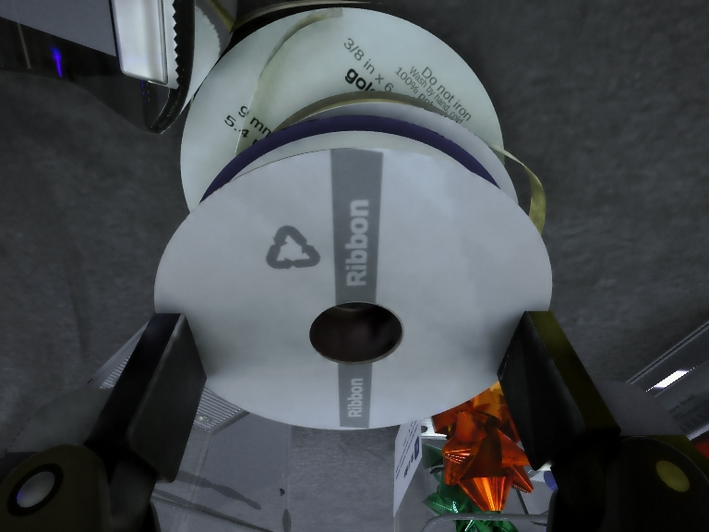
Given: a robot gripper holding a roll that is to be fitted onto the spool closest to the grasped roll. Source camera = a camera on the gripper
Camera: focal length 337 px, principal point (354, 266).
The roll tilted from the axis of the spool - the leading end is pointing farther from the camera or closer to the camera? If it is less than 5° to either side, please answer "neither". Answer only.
neither
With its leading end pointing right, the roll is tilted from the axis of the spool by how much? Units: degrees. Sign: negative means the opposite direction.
-1
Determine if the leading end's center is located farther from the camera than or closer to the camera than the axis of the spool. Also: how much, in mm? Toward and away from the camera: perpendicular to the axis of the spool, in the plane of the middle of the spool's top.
0 mm
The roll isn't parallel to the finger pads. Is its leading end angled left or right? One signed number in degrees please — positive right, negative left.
0
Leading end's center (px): (353, 280)
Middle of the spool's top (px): (371, 259)
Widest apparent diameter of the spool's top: 297 px
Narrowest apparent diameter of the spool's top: 247 px
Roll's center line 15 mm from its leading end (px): (356, 321)
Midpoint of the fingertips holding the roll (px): (352, 280)
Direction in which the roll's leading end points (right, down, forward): [-0.04, -0.61, 0.79]
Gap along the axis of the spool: 9 mm
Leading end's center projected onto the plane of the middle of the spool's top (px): (353, 260)
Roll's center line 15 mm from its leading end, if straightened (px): (354, 321)
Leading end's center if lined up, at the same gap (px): (373, 279)
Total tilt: 2°
